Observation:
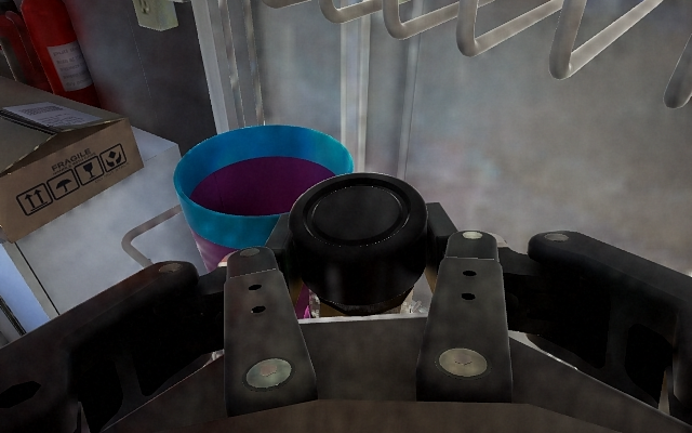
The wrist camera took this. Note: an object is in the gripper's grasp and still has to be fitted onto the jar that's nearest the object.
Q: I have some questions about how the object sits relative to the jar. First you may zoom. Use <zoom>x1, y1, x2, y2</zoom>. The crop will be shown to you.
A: <zoom>270, 180, 450, 360</zoom>
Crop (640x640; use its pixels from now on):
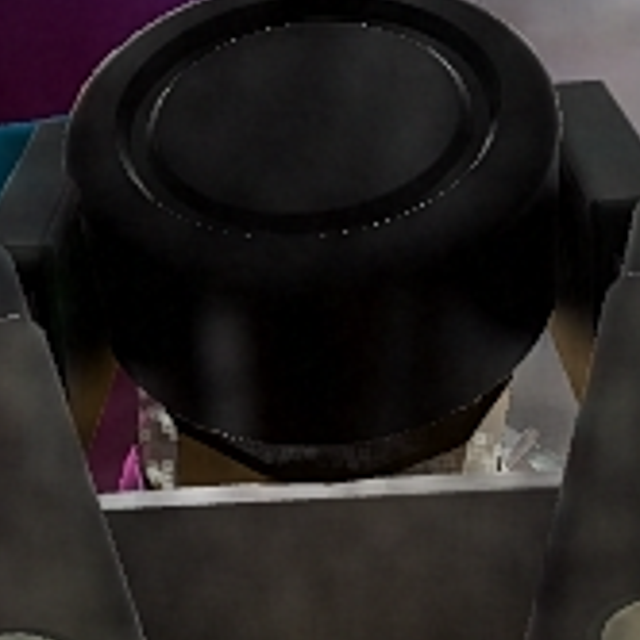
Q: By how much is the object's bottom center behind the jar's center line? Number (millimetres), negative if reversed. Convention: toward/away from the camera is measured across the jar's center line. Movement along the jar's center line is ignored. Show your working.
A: Bottom at (326, 267), jar at (322, 332)
Gap along the axis ≈ 11.0 mm
Pushed straight on, it lands at (322, 348)
Its miss has a component of 15.4 px toward the viewer
Scale that way ≈ 7.17 px/mm
Offset = 15.4 / 7.17 = 2.1 mm
Final answer: -2.1
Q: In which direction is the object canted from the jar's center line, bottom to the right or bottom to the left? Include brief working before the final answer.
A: Bottom at (326, 267)
10 mm back along its center line: (317, 189)
If it were straight, that would be at (330, 186)
The difference has a component of 13.5 px to the left
At about 11.01 px/mm, that's 13.5 / 11.01 = 1.2 mm
Its top leans asin(1.2 / 10) = 7° that way, so its bottom points to the right
Final answer: Right
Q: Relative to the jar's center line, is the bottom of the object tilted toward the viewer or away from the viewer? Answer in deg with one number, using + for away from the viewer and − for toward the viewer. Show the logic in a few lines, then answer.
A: If it were straight, the object would be seen about 47° from end-on
It's seen about 45° from end-on
Its top leans 47 - 45 = 2° toward the viewer, so its bottom points away from the viewer
Final answer: 2
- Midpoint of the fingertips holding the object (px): (321, 192)
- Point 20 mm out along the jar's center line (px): (330, 180)
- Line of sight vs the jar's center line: 45 deg
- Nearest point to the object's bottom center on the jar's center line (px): (327, 252)
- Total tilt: 7 deg
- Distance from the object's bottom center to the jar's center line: 2.1 mm
